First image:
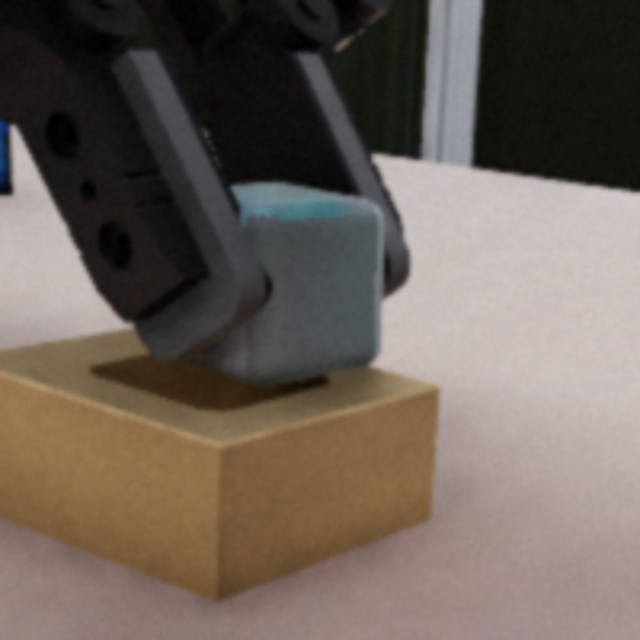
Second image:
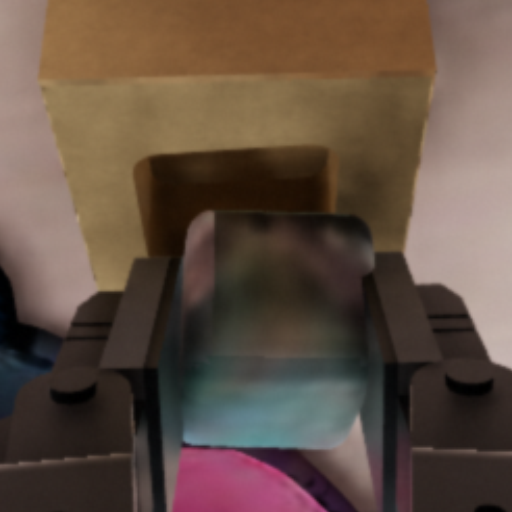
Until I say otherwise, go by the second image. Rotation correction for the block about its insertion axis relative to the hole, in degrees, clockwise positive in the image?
-9
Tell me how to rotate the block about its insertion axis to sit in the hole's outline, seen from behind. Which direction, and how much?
Counterclockwise, 9 degrees
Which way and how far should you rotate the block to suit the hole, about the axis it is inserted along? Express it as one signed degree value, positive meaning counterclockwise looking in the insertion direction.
+9°
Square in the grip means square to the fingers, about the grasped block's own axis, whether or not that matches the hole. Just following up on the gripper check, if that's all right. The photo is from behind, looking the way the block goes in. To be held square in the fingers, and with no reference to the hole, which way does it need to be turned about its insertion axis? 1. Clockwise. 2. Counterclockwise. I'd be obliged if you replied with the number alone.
2
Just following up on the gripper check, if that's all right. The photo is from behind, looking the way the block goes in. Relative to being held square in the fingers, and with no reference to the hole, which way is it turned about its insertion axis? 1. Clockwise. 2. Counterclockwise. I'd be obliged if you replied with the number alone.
1
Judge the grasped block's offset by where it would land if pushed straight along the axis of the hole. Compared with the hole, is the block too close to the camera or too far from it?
Too far
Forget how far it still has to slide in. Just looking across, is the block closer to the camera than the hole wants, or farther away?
farther away
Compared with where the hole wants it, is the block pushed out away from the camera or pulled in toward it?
Pushed out
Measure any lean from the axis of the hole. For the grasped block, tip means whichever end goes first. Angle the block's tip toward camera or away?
toward
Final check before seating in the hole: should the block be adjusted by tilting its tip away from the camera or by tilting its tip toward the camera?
It should be adjusted by tilting its tip 3° toward the camera.
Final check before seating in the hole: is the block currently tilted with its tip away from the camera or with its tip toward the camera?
It is tilted with its tip 3° away from the camera.
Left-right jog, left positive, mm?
5 mm
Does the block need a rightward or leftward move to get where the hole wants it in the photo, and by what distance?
Leftward, 5 mm
